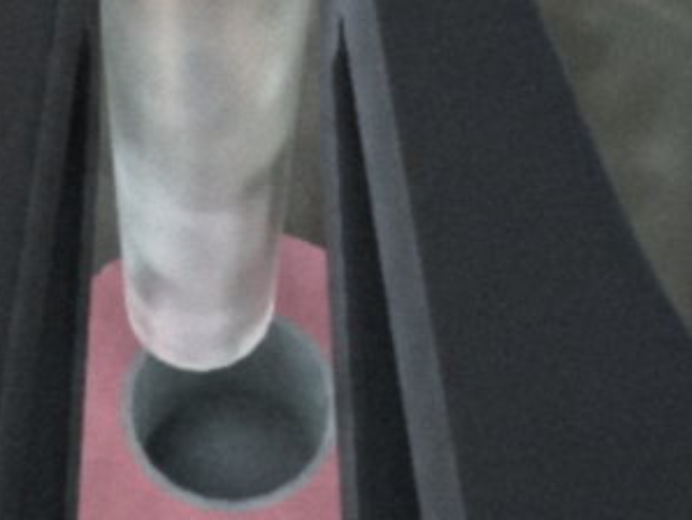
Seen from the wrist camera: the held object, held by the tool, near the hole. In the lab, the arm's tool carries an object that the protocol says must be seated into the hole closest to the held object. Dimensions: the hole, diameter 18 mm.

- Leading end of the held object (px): [199, 304]
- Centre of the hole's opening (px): [230, 403]
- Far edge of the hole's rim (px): [233, 313]
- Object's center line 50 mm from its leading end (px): [205, 20]
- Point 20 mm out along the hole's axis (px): [236, 303]
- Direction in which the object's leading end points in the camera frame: [-0.05, 0.52, 0.86]
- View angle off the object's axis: 20°
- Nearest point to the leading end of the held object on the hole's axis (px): [234, 333]
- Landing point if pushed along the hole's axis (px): [198, 376]
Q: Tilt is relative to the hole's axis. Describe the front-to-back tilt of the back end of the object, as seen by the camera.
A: Leaning toward the camera
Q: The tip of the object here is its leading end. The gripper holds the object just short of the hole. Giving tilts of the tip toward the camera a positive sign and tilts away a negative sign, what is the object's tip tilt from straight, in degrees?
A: -7°
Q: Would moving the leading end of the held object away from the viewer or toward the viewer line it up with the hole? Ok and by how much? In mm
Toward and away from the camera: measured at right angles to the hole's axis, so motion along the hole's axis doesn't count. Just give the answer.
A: Toward, 2.6 mm
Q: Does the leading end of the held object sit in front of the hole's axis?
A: No
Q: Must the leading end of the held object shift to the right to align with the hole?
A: Yes
